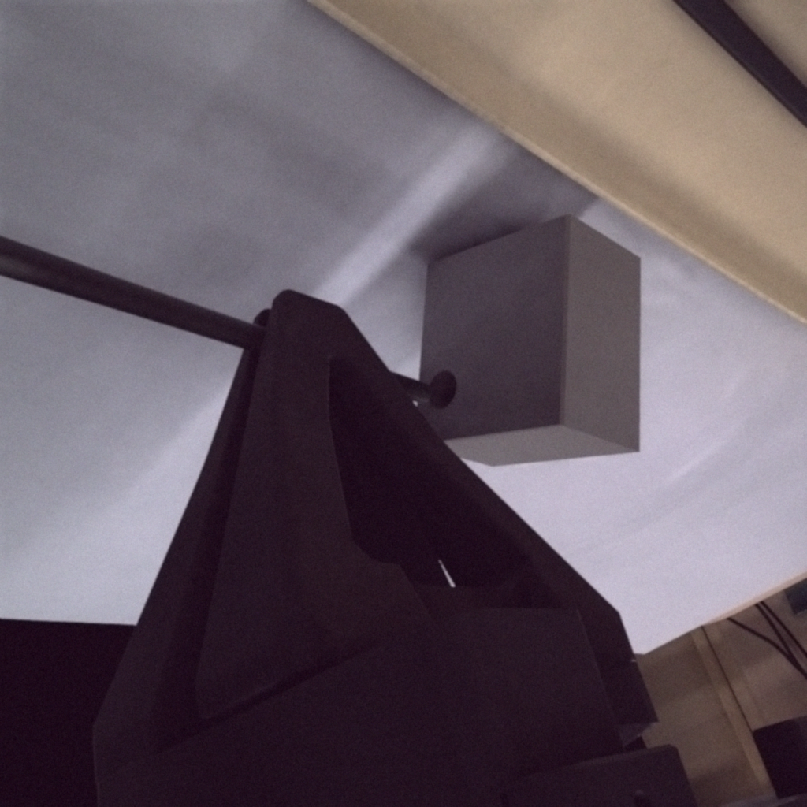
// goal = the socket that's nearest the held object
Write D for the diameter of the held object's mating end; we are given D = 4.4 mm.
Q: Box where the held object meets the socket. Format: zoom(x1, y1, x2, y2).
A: zoom(390, 340, 510, 460)
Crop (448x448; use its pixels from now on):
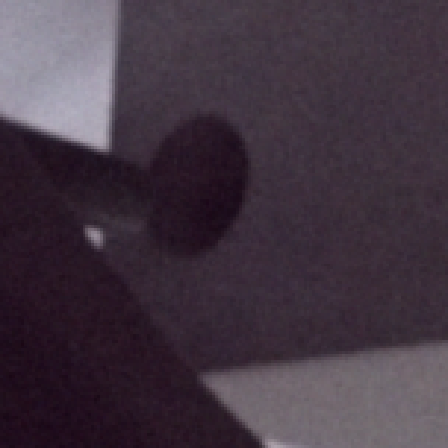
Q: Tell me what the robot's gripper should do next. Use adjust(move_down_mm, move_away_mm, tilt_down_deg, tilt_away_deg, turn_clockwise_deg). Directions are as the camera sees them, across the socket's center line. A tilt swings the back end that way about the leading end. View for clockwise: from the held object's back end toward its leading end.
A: adjust(-1.9, 1.6, 0, 1, 0)
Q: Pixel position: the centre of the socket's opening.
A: (194,186)
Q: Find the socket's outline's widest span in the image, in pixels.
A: 149
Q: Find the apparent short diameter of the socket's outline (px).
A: 101
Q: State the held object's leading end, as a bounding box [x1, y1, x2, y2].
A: [106, 164, 162, 240]
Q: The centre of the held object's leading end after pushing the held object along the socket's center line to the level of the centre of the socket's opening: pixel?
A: (202,224)
